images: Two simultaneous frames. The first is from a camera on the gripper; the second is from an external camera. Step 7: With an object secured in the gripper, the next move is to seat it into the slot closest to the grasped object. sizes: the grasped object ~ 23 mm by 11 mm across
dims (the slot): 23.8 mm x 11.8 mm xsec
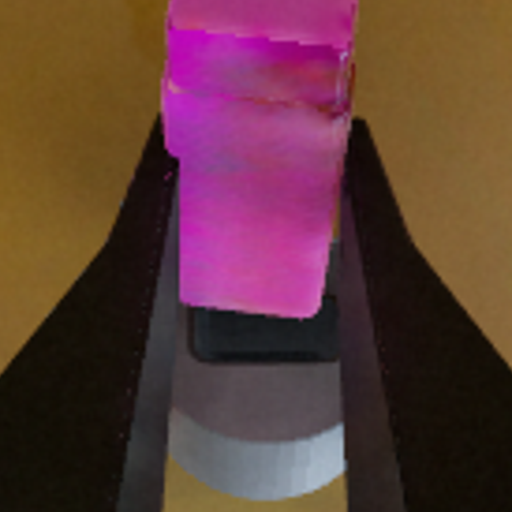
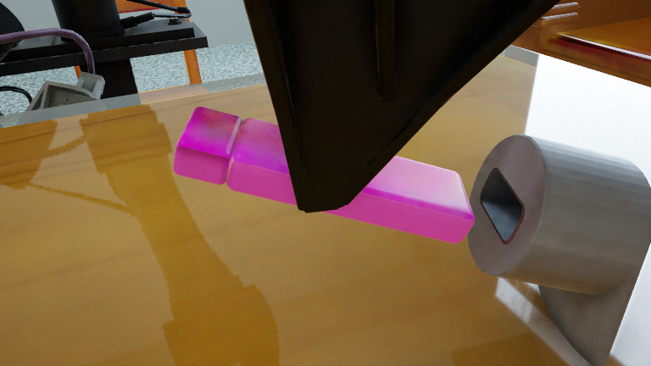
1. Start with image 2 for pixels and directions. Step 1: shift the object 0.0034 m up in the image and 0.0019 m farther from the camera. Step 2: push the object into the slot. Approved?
Not yet. Swing the object's back end 2.3 degrees down in the image, pivoting on its leading end. Turn it 7.6 degrees counterclockwise, as seen from its back end. Then make that move, and guide it straight in.
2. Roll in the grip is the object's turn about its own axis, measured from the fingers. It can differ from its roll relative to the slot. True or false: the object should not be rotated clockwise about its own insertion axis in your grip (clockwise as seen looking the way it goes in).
True
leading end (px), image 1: (248, 286)
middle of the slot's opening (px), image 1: (267, 328)
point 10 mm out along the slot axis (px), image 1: (269, 303)
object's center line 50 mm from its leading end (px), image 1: (256, 131)
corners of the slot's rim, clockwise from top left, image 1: (196, 297), (337, 296), (341, 359), (195, 360)
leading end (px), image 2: (462, 208)
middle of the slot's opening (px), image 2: (500, 204)
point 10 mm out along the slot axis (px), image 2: (468, 197)
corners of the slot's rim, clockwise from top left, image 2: (495, 167), (525, 209), (505, 244), (479, 199)
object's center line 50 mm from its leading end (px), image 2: (291, 164)
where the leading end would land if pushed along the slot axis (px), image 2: (501, 216)
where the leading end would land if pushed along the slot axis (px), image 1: (247, 317)
